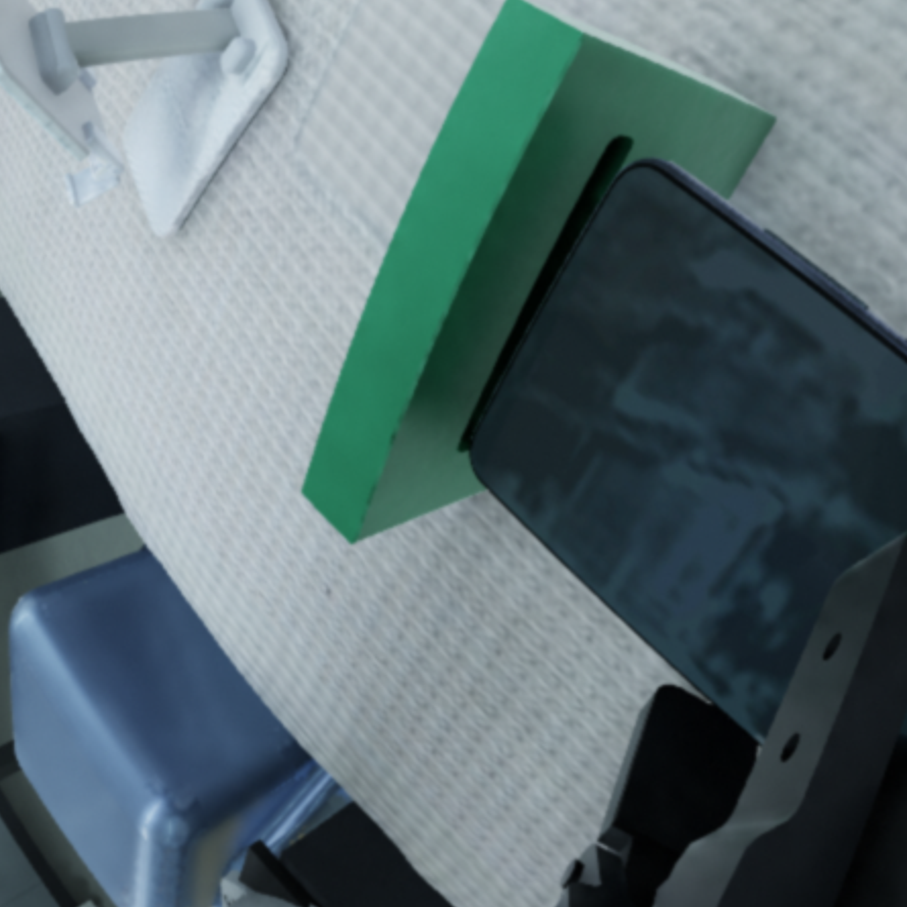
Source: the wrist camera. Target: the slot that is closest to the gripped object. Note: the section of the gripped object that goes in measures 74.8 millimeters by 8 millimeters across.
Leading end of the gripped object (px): (543, 309)
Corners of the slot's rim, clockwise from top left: (613, 133), (636, 139), (478, 447), (453, 455)
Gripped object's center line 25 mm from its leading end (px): (634, 390)
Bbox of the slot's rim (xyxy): [453, 133, 636, 455]
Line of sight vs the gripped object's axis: 61°
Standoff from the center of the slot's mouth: 0.006 m
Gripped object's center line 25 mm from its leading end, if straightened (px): (640, 384)
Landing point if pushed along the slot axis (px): (523, 294)
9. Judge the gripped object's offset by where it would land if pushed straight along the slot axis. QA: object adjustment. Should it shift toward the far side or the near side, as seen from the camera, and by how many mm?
Far side, 7 mm
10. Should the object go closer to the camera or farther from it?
Farther
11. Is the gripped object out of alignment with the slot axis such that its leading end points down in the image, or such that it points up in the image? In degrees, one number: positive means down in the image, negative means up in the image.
-3
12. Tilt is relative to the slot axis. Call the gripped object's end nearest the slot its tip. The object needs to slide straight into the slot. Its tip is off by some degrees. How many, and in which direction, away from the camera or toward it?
2 degrees, away from the camera.
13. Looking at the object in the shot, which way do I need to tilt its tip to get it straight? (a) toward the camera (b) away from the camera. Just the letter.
a
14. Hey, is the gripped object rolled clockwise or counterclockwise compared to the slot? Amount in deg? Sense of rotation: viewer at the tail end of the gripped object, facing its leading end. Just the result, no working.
0°
